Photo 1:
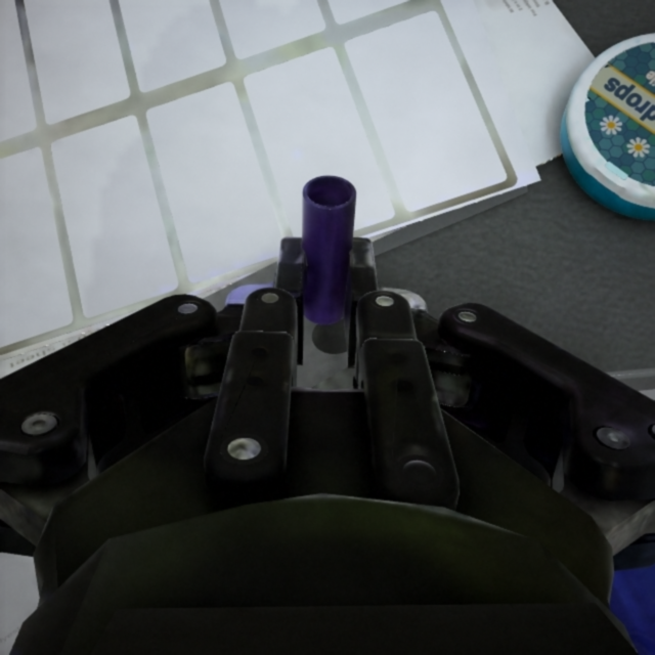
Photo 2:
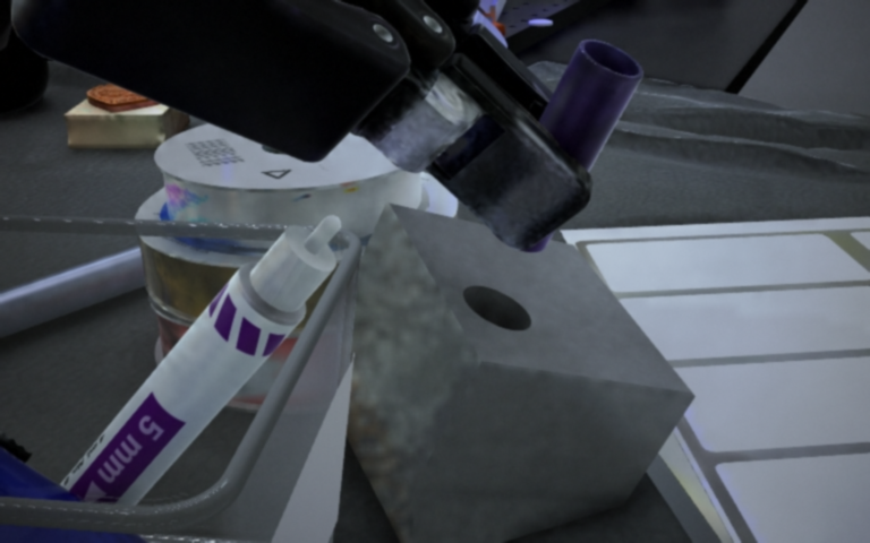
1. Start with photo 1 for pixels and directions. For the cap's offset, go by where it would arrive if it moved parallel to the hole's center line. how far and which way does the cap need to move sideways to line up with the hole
2.3 mm right

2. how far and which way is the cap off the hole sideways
2.3 mm left

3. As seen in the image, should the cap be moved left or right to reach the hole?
Right

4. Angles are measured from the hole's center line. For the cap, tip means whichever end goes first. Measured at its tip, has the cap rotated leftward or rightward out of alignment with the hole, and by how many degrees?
Leftward, 9.9°

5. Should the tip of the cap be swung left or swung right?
It should be swung right.

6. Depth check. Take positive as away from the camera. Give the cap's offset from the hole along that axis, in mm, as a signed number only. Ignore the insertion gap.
-3.6
